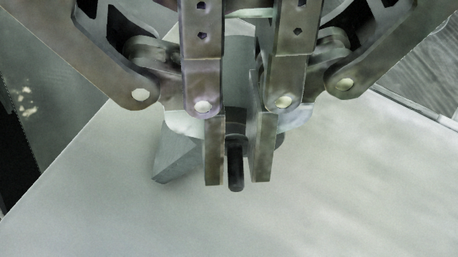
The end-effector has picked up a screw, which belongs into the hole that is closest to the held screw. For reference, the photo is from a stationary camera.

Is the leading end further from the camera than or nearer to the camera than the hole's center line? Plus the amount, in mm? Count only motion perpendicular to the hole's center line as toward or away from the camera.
10.8 mm nearer

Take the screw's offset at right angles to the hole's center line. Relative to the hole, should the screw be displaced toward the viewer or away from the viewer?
Away from the viewer

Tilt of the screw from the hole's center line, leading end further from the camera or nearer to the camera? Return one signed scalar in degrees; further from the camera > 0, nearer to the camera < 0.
1

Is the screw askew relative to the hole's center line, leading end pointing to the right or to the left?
left

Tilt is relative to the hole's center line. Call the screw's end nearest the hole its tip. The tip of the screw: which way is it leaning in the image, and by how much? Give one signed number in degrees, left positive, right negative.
9°

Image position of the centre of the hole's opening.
[234, 133]

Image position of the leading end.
[234, 138]

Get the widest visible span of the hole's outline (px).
40

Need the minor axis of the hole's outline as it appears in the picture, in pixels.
20

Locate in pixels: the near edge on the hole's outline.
[235, 123]

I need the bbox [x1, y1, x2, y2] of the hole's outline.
[214, 123, 253, 143]

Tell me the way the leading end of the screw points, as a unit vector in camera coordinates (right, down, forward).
[-0.04, -0.86, 0.51]

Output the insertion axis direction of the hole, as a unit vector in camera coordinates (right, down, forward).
[0.11, -0.85, 0.51]

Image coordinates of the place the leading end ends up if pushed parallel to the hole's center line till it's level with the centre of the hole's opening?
[236, 120]

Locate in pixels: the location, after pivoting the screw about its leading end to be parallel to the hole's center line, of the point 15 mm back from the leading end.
[229, 173]

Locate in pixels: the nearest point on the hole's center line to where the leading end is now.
[231, 151]
